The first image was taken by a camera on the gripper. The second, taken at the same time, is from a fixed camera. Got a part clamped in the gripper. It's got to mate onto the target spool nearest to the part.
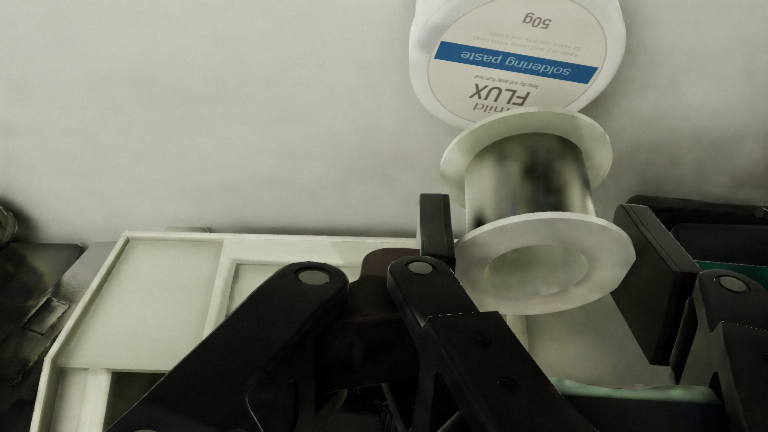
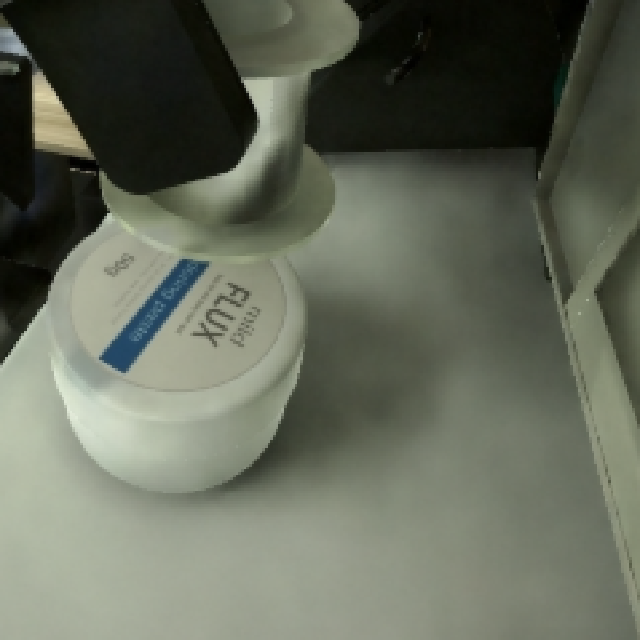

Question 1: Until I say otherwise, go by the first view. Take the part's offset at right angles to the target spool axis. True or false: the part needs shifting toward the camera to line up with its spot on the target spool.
True

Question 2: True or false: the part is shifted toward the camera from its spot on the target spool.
False

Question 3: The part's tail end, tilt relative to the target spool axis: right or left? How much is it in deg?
0 deg

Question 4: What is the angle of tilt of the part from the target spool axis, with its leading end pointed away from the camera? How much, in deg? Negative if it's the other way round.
-1

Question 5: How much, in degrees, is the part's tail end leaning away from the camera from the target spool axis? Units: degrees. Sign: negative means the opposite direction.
1
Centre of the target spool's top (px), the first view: x=514, y=66
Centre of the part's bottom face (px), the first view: x=523, y=166
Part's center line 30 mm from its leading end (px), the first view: x=533, y=263
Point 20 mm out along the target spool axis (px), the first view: x=520, y=116
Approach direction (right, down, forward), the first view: [0.04, -0.80, 0.60]
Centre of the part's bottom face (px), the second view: x=216, y=179
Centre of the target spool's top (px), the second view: x=177, y=290
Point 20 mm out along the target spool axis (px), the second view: x=176, y=218
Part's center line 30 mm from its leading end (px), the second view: x=225, y=24
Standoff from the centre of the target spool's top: 30.2 mm
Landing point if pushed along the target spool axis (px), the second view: x=213, y=295
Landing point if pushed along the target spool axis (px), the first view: x=514, y=87
